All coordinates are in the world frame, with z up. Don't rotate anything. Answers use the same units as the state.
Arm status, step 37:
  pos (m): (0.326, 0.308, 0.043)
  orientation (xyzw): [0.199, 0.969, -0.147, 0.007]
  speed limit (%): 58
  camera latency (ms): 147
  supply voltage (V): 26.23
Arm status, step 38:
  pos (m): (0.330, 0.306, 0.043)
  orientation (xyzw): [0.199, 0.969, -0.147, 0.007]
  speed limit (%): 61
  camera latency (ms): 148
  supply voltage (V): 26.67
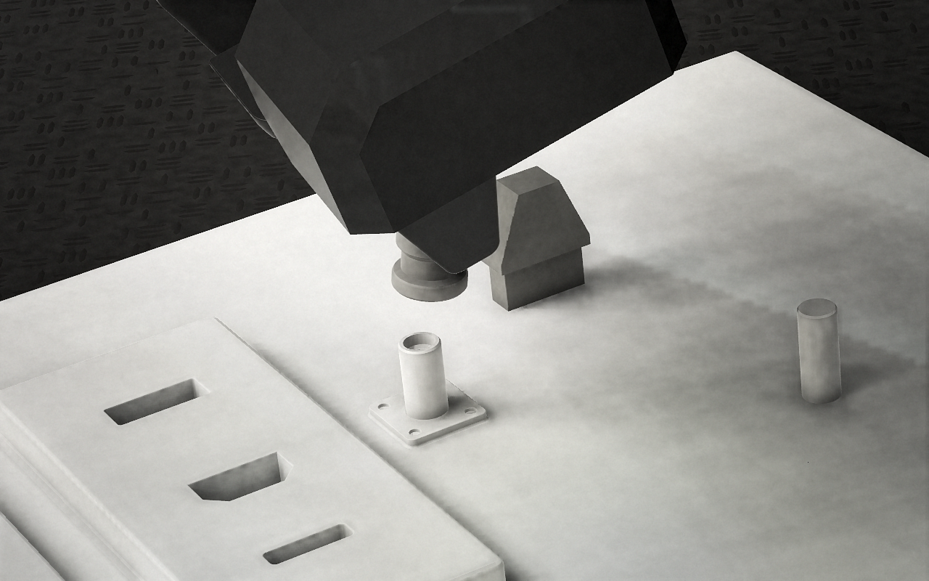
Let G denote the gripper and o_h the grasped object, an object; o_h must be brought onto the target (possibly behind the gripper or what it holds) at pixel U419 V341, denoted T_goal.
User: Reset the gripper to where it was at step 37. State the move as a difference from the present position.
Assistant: (-0.004, 0.002, 0.000)
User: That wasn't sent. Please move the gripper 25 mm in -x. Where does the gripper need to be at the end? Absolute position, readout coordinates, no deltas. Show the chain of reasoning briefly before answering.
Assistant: Now at (0.330, 0.306, 0.043)
Move by (-0.025, 0.000, 0.000)
x: 0.330 - 0.025 = 0.305
y: 0.306 + 0.000 = 0.306
z: 0.043 + 0.000 = 0.043
=> (0.305, 0.306, 0.043)
